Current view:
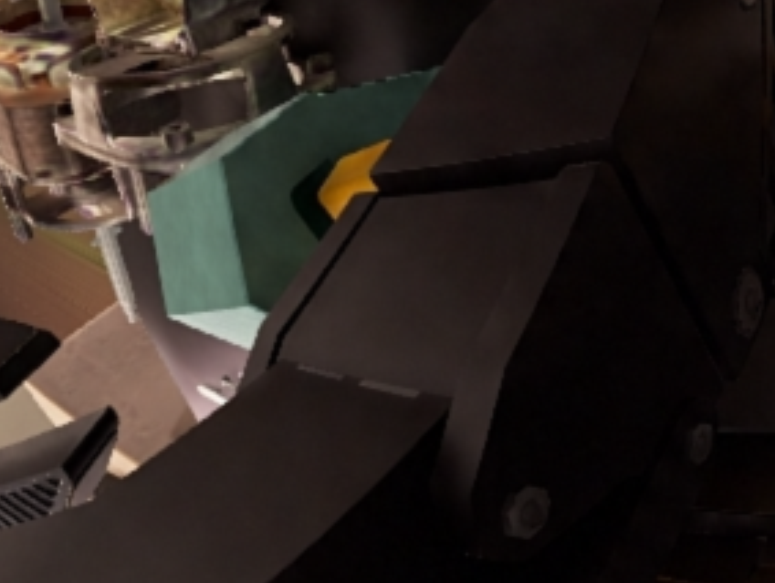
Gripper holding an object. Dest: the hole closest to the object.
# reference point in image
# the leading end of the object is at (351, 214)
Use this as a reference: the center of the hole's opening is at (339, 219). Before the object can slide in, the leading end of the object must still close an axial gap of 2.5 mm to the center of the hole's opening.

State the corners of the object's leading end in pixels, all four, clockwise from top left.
(336, 159), (388, 227), (367, 268), (311, 198)

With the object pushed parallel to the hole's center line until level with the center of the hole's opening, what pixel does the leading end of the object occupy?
(344, 216)

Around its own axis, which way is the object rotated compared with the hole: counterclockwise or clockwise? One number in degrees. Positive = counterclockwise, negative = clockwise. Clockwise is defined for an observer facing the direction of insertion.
8

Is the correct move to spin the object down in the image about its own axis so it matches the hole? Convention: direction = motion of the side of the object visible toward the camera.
No

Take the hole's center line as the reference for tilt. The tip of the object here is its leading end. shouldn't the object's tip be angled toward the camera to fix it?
no

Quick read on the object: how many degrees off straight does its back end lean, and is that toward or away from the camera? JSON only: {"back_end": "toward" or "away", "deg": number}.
{"back_end": "away", "deg": 13}

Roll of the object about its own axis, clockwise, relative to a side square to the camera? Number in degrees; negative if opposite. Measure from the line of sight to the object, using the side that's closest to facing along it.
-33
